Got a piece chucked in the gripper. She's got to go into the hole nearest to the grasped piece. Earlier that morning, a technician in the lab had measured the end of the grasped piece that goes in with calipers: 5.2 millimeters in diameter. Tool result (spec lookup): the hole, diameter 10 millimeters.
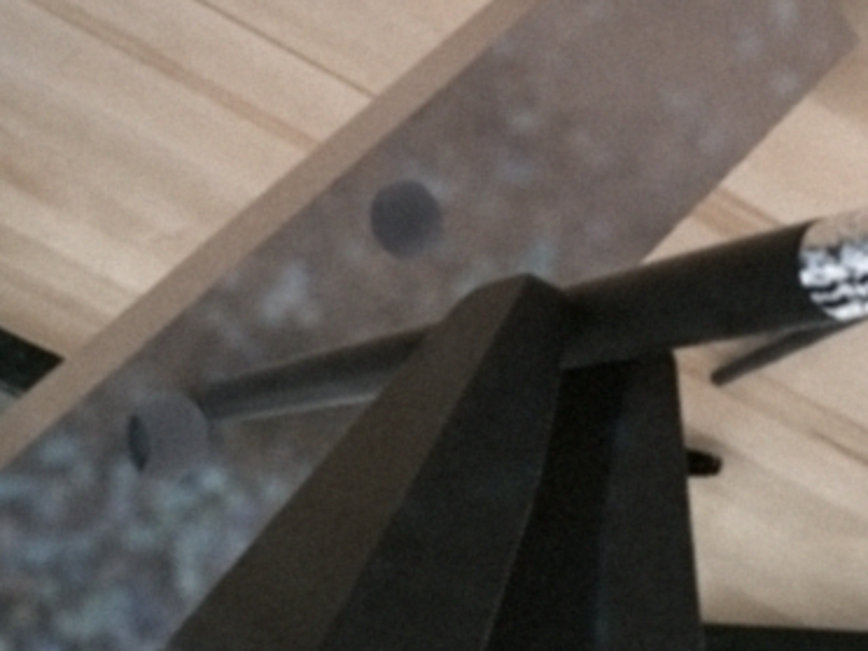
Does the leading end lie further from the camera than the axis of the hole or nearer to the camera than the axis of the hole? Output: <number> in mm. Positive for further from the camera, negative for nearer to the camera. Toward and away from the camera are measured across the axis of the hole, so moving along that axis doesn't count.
+6
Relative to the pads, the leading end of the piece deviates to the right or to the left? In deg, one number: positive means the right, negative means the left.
0
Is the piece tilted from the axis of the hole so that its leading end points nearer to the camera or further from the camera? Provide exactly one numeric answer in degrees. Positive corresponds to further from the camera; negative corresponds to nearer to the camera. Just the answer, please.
0
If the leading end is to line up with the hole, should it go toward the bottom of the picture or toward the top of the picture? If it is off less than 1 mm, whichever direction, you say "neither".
Down
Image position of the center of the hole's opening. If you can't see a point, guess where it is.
(166, 436)
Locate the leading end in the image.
(217, 401)
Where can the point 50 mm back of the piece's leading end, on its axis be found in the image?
(416, 357)
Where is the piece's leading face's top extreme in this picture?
(213, 382)
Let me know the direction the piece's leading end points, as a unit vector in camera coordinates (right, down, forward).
[-0.39, 0.21, 0.90]
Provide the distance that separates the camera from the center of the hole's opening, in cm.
20.1 cm
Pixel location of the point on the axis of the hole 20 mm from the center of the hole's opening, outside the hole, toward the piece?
(231, 424)
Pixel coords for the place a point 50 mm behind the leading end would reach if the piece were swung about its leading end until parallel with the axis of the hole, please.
(418, 356)
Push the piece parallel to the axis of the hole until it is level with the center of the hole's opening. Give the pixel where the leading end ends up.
(213, 402)
